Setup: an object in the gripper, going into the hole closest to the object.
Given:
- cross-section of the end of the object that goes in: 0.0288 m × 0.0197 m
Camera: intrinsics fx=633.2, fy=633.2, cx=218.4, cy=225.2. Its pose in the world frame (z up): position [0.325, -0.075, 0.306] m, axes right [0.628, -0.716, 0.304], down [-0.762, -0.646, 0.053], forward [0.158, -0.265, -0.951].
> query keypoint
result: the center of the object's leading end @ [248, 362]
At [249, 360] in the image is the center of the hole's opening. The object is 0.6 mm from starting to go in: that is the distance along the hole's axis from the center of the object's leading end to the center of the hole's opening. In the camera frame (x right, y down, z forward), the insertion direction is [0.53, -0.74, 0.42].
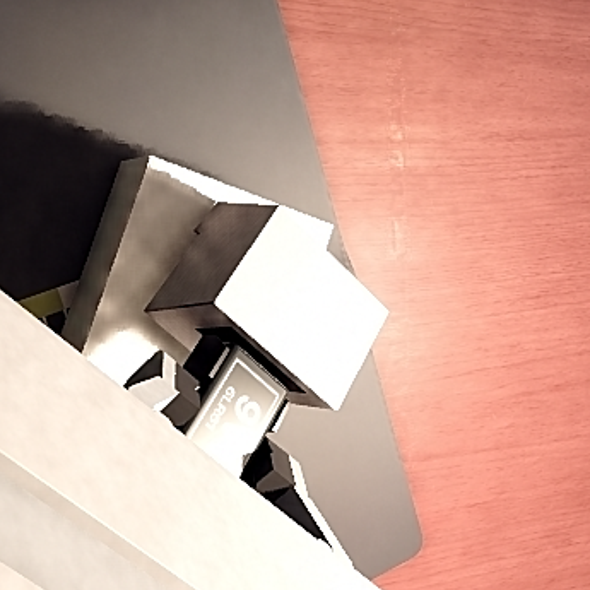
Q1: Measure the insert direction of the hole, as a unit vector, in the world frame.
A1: [0.96, -0.01, -0.28]

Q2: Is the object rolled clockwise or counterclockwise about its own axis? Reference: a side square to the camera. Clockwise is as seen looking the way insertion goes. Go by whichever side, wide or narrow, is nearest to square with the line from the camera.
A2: Clockwise

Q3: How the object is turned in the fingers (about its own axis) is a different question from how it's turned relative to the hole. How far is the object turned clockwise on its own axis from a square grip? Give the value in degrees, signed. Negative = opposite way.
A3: 2

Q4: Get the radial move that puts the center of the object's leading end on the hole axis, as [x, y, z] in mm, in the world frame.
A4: [0.1, 0.4, 0.2]

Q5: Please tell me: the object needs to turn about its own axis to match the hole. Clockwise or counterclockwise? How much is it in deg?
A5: Counterclockwise, 2°

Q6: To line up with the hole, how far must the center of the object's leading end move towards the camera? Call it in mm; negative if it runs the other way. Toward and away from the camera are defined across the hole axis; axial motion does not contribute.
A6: 0.4

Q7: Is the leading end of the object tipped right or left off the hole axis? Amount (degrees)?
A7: Left, 1°

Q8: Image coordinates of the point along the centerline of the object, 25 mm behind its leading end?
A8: [207, 431]

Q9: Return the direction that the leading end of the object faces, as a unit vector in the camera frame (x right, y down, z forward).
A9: [0.52, -0.73, 0.44]

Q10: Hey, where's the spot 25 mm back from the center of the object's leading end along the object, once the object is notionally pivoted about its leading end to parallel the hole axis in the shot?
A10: [206, 431]

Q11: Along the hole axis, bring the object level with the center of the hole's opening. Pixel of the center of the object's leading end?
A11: [249, 360]

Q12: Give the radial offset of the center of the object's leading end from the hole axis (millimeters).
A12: 0.5 mm

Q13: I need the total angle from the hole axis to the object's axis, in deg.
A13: 1°
